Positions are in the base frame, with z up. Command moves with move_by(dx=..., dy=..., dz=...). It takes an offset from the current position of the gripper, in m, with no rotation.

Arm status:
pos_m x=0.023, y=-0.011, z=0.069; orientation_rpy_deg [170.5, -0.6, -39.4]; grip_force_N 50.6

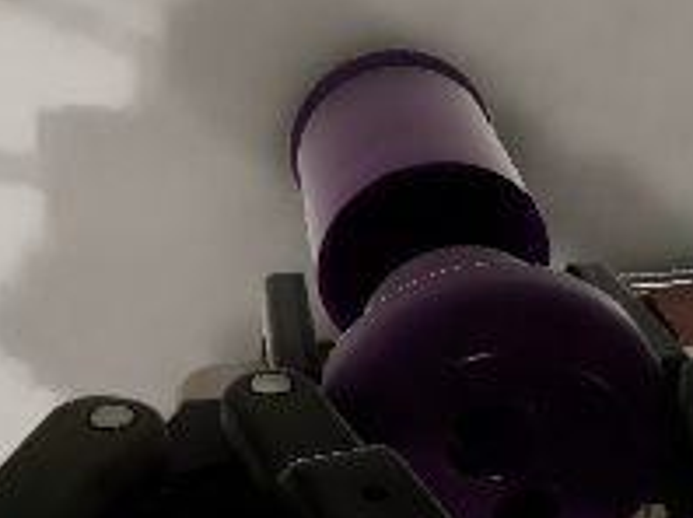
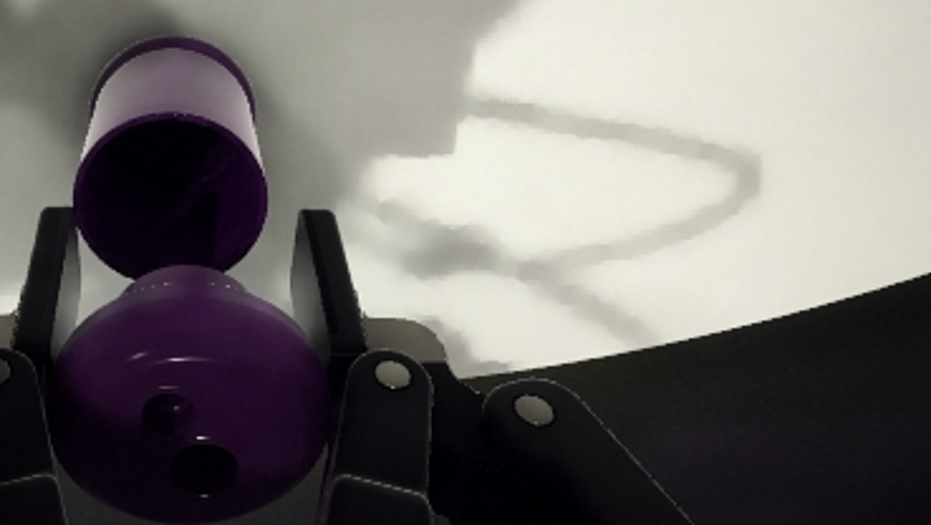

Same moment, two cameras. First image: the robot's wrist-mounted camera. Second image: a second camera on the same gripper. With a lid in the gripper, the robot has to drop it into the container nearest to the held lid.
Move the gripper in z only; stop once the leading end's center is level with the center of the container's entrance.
move_by(dx=0.000, dy=0.000, dz=-0.033)
